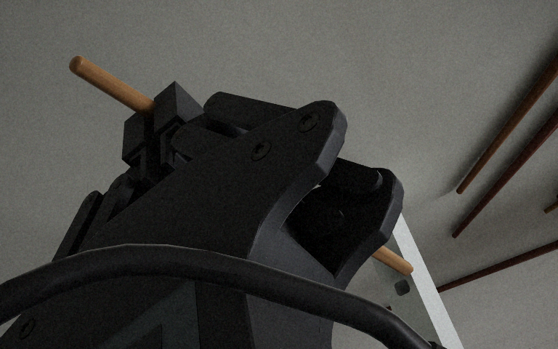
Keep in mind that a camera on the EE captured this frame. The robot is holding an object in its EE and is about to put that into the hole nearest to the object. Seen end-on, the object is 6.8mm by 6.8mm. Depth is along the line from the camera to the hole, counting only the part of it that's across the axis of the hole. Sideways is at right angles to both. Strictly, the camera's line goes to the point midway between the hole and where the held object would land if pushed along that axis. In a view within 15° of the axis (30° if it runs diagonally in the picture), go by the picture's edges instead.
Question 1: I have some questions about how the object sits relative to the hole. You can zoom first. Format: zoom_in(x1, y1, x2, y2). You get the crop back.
zoom_in(350, 210, 450, 310)
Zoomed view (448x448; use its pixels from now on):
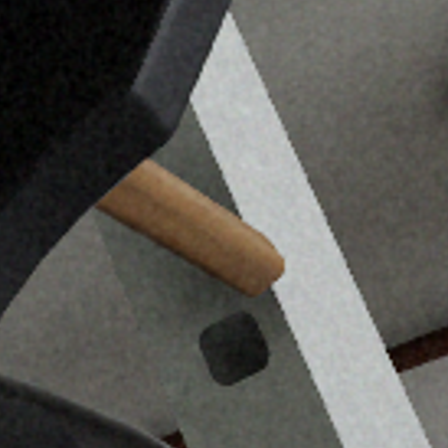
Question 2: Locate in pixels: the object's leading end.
[255, 266]
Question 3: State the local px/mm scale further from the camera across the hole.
7.8
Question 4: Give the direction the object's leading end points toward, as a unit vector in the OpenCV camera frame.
[0.50, 0.33, 0.80]
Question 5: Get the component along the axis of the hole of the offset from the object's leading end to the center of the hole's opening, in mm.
4
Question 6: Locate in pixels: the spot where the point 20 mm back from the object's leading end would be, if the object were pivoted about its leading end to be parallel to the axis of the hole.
[196, 228]
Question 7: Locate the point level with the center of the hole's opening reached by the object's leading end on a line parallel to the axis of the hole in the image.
[266, 272]
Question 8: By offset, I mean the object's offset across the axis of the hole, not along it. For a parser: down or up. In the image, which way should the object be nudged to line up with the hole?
down
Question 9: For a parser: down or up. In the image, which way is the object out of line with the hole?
up
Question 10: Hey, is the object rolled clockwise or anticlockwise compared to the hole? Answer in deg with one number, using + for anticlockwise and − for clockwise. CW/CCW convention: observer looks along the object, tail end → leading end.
13
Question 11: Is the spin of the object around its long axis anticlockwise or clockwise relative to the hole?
Anticlockwise
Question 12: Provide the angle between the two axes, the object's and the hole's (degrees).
1
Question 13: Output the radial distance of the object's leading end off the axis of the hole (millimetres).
10
